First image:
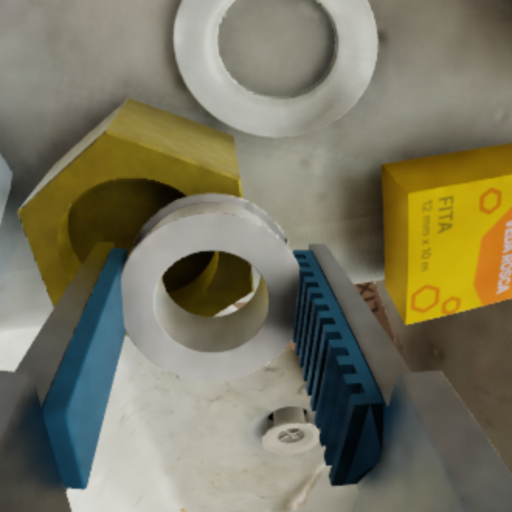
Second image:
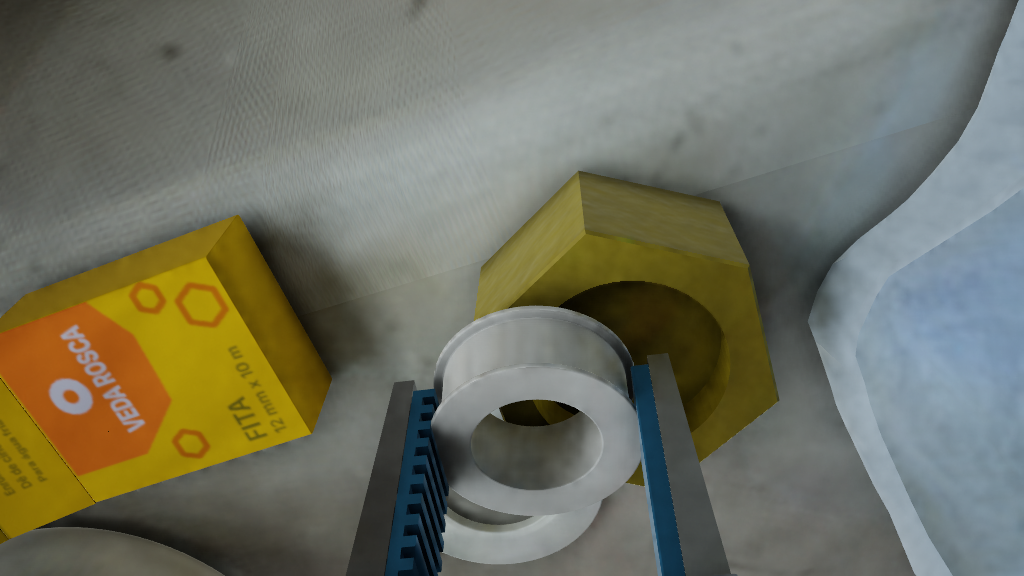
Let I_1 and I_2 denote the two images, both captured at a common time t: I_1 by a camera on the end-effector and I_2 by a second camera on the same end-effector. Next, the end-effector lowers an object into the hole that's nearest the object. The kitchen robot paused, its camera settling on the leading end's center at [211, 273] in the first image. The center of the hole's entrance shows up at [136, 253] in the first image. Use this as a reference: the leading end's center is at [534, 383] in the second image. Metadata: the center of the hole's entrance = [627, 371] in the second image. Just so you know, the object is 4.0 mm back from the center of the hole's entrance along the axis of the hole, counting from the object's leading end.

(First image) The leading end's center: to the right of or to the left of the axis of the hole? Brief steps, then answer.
Leading end at [211, 273], hole at [136, 253]
Gap along the axis ≈ 4.0 mm
Pushed straight in, it lands at [211, 263]
Its miss has a component of 75.3 px to the right
Scale that way ≈ 4.37 px/mm
Offset = 75.3 / 4.37 = 17.2 mm
Answer: right
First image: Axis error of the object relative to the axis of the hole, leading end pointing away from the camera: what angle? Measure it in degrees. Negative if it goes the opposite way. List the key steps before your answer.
Leading end at [211, 273]
10 mm back along its center line: [211, 292]
If it were straight, that would be at [211, 300]
The difference has a component of 7.3 px nearer to the camera
At about 3.95 px/mm, that's 7.3 / 3.95 = 1.8 mm
Its tail end leans asin(1.8 / 10) = 10° that way, so its leading end points further from the camera
Answer: 10
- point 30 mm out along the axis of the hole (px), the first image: [114, 342]
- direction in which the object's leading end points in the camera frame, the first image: [0.00, -0.33, 0.95]
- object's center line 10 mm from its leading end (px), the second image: [535, 423]
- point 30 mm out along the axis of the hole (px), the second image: [644, 474]
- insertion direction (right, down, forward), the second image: [0.03, -0.45, 0.89]
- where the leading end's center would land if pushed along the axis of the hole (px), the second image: [534, 371]
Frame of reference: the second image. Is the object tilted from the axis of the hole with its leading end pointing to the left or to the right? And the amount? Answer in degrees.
1° left
